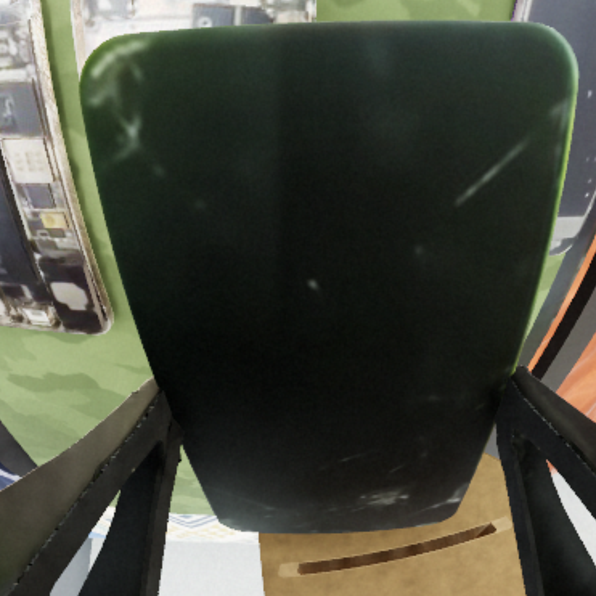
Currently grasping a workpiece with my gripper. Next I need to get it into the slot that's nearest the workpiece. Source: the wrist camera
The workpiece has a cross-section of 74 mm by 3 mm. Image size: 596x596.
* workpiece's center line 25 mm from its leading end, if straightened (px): (339,509)
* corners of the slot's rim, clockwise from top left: (297,563), (493,521), (497,531), (298,575)
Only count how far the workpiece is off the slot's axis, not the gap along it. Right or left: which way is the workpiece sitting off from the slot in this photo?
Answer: left
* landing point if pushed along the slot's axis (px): (336,548)
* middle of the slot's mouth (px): (400,553)
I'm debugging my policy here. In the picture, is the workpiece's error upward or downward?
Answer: Upward
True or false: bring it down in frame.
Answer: True
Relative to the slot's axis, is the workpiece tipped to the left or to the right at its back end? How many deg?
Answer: 1 degree left
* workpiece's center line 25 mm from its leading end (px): (338,501)
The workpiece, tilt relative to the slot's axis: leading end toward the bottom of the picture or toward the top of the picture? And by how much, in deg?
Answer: 7 degrees down
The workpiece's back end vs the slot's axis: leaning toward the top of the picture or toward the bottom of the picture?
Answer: up
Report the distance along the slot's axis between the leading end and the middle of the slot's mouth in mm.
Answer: Hard to tell from nearly end-on: roughly 17 to 38 mm. A look from the side would settle it.
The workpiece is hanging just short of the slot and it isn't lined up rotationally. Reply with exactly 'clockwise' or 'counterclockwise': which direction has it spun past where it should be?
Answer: clockwise
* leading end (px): (337,530)
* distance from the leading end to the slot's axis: 23.5 mm
